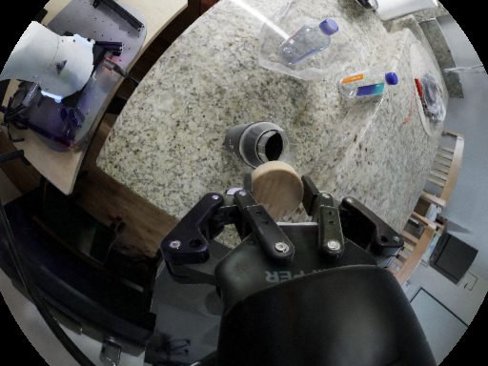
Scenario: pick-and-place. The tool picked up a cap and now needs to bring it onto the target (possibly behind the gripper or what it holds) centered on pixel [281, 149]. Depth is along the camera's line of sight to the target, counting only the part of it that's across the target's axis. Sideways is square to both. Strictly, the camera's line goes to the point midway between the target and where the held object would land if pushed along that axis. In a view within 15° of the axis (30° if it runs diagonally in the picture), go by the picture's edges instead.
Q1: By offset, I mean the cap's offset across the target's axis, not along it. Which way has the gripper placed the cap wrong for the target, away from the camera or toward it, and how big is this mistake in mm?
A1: Toward the camera, 4.9 mm.

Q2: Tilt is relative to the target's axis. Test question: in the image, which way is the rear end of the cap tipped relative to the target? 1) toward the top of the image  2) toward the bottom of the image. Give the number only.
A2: 2

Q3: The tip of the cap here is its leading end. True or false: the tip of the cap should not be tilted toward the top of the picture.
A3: True

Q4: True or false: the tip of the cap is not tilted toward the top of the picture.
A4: False

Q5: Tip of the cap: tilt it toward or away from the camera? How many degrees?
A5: Toward, 10°

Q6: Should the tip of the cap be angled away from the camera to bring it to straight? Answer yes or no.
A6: no

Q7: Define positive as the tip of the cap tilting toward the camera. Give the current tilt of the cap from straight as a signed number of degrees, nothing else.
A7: -10

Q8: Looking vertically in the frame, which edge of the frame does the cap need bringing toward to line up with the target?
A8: The top edge

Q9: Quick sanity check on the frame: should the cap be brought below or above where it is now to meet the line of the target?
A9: Above

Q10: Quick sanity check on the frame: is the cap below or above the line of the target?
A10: Below
